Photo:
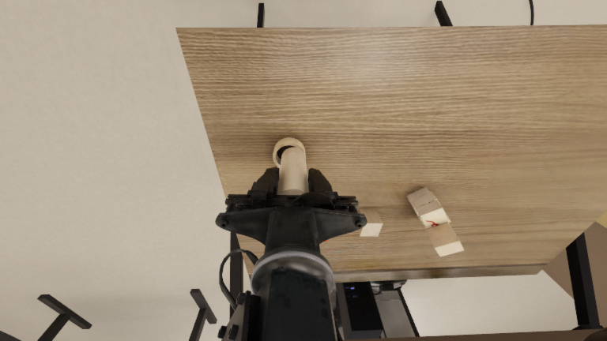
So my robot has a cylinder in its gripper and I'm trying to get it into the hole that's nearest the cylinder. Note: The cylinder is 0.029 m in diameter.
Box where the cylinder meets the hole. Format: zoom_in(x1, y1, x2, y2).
zoom_in(230, 120, 340, 230)
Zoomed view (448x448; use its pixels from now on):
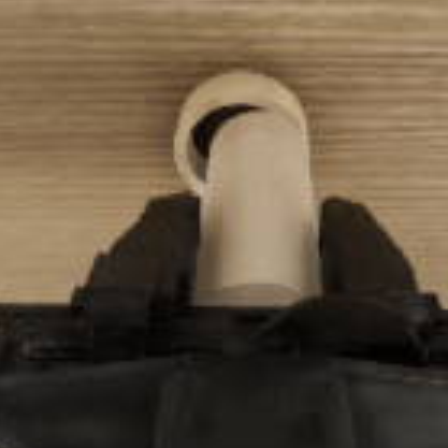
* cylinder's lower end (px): [258, 156]
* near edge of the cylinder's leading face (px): [260, 110]
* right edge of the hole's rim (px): [295, 155]
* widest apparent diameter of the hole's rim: 108 px
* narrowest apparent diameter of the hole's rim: 93 px
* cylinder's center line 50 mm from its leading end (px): [258, 241]
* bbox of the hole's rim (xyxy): [187, 105, 295, 198]
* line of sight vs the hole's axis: 29.8 deg
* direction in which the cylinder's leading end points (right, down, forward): [-0.04, -0.47, 0.88]
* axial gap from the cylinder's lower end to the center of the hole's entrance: 4.9 mm
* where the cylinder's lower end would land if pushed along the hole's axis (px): [259, 148]
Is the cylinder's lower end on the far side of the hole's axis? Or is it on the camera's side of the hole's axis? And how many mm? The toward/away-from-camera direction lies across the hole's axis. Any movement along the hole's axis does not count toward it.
camera's side, 2.0 mm
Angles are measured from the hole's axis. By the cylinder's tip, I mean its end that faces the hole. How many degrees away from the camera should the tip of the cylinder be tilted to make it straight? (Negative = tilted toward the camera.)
-5.4°
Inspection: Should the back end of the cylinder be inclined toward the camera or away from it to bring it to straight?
The back end should be inclined 5.4° away from the camera.
